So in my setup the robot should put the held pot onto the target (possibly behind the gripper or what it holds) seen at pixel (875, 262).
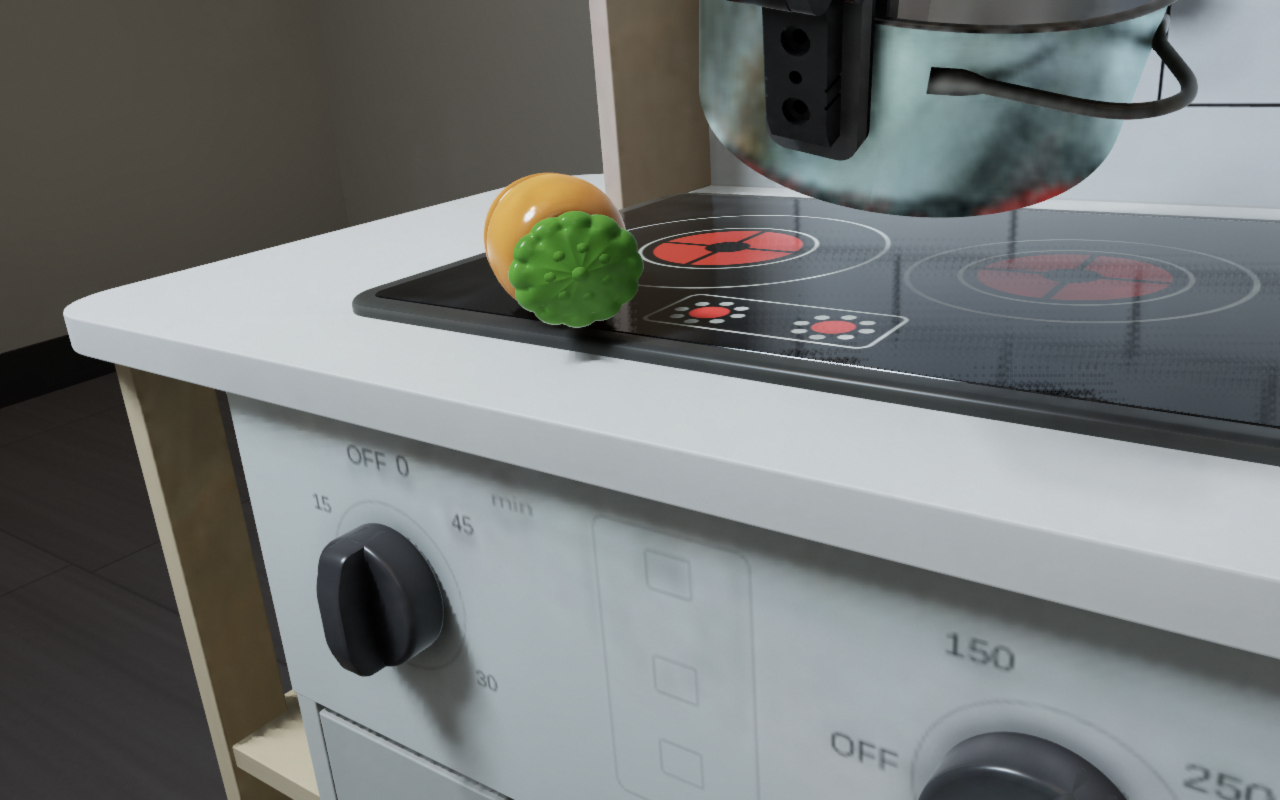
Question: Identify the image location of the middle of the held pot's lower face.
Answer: (897, 128)
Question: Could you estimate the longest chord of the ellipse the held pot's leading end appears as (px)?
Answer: 371
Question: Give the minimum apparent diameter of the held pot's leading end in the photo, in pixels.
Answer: 163
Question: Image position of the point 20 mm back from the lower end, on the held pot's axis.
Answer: (910, 57)
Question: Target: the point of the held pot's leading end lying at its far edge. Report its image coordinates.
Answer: (905, 56)
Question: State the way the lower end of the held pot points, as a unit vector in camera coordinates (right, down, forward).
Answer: [-0.01, 0.76, 0.65]
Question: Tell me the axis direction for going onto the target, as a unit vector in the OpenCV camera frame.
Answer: [0.07, 0.93, 0.35]
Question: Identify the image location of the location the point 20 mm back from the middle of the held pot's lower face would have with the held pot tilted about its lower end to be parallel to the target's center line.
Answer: (898, 51)
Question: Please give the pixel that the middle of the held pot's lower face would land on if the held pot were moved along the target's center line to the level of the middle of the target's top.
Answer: (895, 278)
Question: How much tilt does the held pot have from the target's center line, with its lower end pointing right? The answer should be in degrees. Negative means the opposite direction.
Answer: -8
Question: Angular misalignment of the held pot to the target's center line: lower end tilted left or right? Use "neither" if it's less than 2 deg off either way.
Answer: Left
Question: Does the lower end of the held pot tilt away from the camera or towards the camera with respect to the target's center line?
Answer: Away
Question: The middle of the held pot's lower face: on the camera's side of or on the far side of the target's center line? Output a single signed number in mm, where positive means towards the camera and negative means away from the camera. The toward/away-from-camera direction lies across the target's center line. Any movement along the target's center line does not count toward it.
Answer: 19.4
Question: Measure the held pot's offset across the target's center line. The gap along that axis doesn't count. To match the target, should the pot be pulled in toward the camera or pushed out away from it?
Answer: Pushed out
